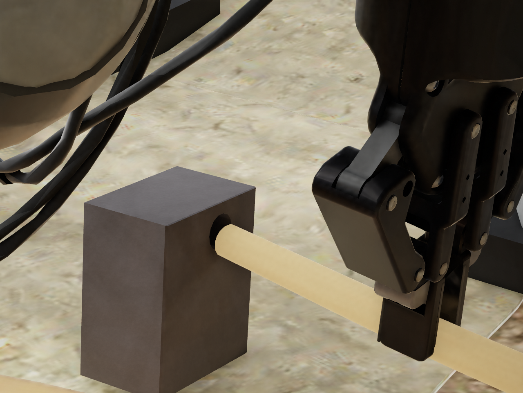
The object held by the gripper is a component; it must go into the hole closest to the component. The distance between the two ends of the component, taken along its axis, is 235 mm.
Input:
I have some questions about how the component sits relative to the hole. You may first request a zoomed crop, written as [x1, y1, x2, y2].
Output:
[160, 180, 300, 320]
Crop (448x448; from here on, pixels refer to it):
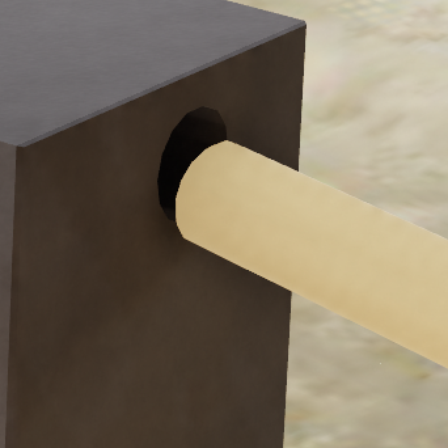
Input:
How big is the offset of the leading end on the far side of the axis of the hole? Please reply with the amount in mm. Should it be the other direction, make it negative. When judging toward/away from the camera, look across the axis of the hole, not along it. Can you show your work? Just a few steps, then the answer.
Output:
Leading end at (203, 187), hole at (192, 164)
Gap along the axis ≈ 0.8 mm
Pushed straight in, it lands at (197, 186)
Its miss has a component of 10.8 px farther from the camera
Scale that way ≈ 4.06 px/mm
Offset = 10.8 / 4.06 = 2.7 mm
Final answer: +2.7
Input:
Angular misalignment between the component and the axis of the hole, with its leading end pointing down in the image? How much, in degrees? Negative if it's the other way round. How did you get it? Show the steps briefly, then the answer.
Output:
Leading end at (203, 187)
20 mm back along its center line: (327, 242)
If it were straight, that would be at (333, 224)
The difference has a component of 18.7 px down in the image
At about 7.92 px/mm, that's 18.7 / 7.92 = 2.4 mm
Its back end leans asin(2.4 / 20) = 7° that way, so its leading end points up in the image
Final answer: -7
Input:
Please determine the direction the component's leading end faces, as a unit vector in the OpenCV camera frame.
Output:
[-0.80, -0.33, 0.50]
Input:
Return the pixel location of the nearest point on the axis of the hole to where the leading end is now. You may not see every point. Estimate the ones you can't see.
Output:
(198, 165)
